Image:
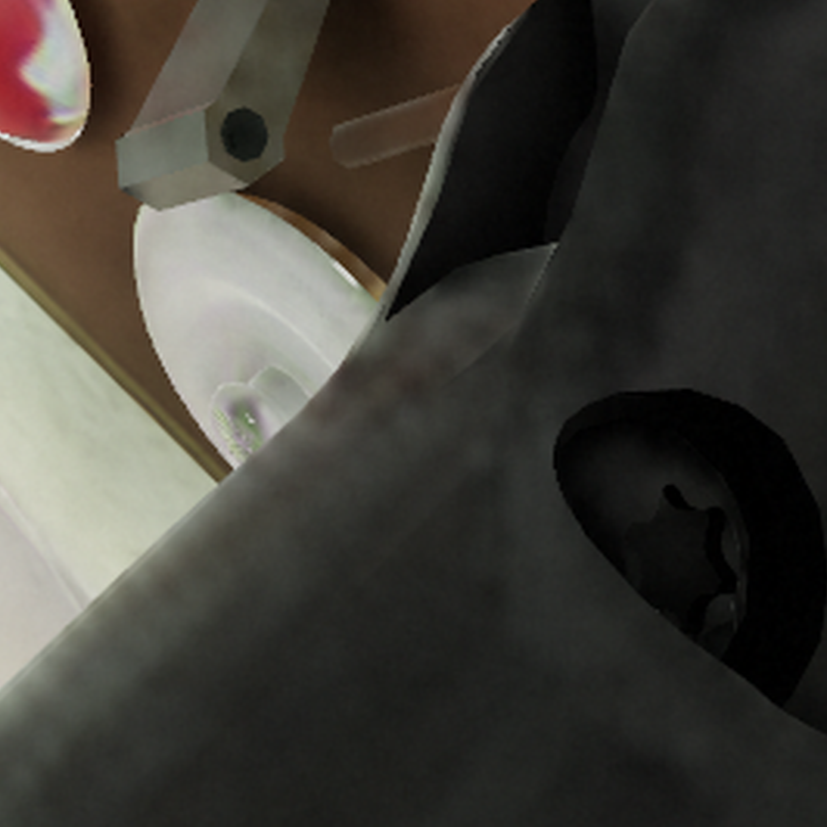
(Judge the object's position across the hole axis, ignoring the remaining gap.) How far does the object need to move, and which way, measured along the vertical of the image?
6 mm toward the top

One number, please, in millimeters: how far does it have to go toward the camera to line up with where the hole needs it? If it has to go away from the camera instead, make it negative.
+5 mm
